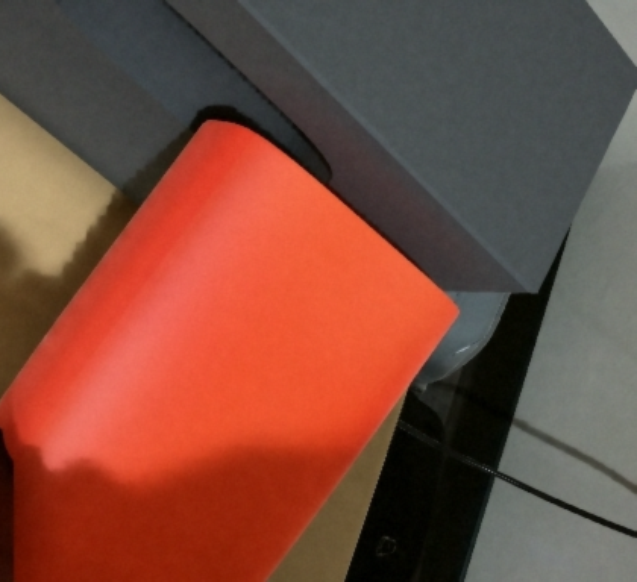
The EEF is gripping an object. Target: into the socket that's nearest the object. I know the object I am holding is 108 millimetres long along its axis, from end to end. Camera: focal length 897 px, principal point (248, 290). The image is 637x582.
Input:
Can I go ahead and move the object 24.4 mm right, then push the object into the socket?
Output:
Not yet. That move goes the wrong way. Swing the object's back end 4 degrees right and 13 degrees toward the camera, pivoting on its leading end. Move the object 24.4 mm left. Then guide it straight in.
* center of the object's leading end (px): (336, 217)
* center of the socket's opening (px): (193, 85)
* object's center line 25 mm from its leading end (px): (222, 376)
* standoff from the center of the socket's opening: 4.6 mm
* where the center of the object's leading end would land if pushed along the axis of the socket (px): (353, 189)
